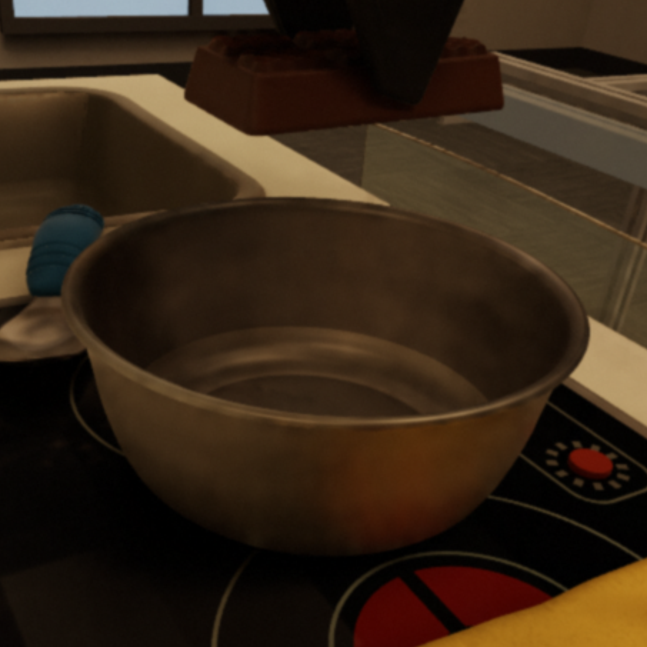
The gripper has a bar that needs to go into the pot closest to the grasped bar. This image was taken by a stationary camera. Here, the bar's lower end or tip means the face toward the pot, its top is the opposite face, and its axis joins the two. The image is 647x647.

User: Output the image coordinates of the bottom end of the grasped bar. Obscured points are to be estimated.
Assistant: [346, 103]

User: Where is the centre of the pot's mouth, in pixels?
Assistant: [326, 282]

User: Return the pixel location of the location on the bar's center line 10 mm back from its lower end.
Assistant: [351, 58]

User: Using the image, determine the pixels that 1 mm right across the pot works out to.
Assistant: 4.3

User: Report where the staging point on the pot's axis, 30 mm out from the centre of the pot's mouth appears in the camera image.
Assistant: [340, 150]

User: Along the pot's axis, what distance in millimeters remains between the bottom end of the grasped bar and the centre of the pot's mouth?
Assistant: 33.2 mm

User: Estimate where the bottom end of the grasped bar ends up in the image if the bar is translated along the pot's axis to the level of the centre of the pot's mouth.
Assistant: [332, 238]

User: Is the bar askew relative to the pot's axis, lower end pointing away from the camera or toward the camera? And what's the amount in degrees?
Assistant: Away, 1 degree

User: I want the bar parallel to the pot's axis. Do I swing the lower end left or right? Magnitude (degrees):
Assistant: Left, 1 degree

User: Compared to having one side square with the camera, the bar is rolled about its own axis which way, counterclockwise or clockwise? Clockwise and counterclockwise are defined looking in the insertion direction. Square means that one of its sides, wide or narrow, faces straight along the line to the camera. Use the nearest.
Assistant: Counterclockwise

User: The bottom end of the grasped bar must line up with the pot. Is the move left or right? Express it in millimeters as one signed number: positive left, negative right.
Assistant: 0.3

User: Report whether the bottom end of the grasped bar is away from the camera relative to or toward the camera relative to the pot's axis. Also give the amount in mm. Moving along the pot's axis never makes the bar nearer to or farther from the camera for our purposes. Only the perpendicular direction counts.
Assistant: Away, 28.5 mm

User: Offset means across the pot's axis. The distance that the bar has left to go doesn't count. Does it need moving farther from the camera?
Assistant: No.

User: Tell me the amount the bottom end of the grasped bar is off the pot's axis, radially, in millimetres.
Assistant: 28.5 mm
